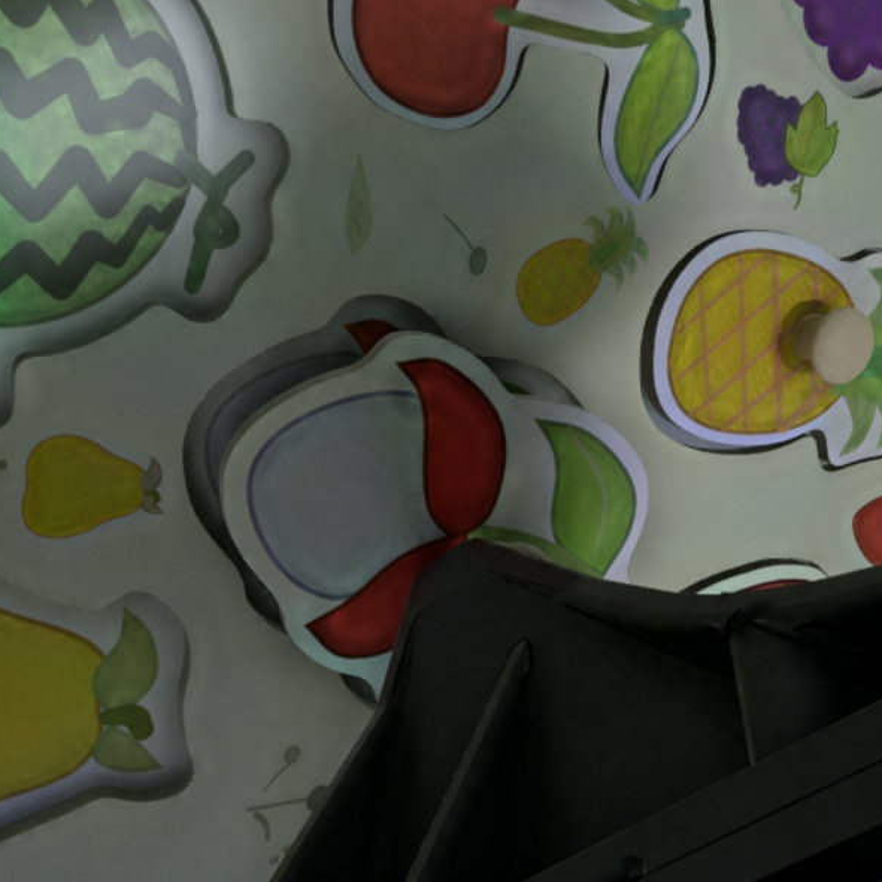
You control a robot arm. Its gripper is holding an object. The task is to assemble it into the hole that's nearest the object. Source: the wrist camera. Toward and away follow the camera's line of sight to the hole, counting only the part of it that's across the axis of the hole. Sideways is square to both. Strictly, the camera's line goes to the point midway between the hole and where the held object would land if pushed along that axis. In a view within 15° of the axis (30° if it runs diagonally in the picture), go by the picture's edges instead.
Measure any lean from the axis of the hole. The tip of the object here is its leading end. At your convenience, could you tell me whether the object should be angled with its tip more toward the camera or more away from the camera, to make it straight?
Toward
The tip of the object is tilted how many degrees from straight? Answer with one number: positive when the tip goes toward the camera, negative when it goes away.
-6.5°
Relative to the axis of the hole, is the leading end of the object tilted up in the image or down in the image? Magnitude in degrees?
4.1° up
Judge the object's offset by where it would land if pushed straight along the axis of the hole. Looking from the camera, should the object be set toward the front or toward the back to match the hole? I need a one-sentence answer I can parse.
It should be set toward the front.
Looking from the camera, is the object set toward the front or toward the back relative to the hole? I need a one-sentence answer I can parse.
It is set toward the back.
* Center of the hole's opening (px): (424, 504)
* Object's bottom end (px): (465, 540)
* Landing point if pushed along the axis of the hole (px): (446, 525)
